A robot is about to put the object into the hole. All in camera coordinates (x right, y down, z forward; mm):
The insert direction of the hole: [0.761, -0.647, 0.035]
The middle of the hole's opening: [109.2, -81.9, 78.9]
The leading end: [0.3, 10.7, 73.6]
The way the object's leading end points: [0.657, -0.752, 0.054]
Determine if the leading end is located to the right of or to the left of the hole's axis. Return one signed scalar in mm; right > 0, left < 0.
0
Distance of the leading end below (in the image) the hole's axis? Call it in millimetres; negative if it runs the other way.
0
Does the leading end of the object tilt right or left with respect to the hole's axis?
left
